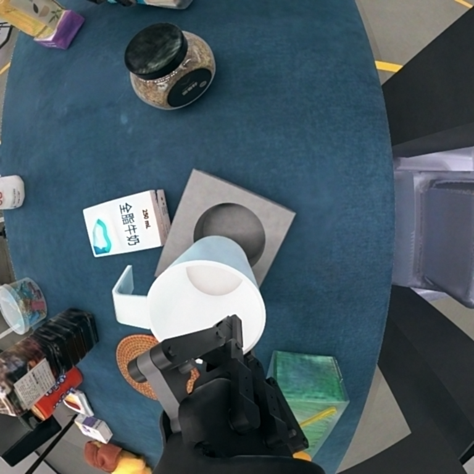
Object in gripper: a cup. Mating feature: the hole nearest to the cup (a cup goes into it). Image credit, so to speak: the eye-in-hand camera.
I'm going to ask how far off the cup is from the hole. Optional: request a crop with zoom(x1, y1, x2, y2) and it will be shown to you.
zoom(90, 160, 290, 360)
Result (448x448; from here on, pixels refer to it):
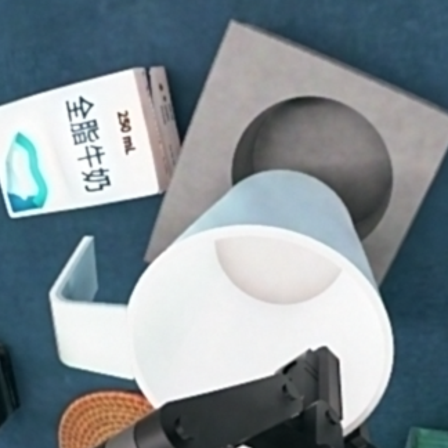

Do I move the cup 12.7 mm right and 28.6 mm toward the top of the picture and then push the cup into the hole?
No. Tilt the cup's back end 7.5° left, pivoting on its leading end. Then make that move, and push it straight in.
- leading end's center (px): (281, 240)
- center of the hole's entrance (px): (310, 178)
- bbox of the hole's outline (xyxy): [231, 96, 392, 256]
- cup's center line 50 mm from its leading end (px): (271, 284)
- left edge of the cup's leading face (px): (210, 240)
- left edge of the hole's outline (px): (231, 176)
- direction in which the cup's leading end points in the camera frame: [-0.01, -0.21, 0.98]
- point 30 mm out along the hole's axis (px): (298, 193)

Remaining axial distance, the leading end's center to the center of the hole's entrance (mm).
Hard to tell when looking along the axis: roughly 0 to 16 mm. A side view would help.
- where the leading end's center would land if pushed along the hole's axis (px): (283, 237)
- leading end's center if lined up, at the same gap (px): (308, 180)
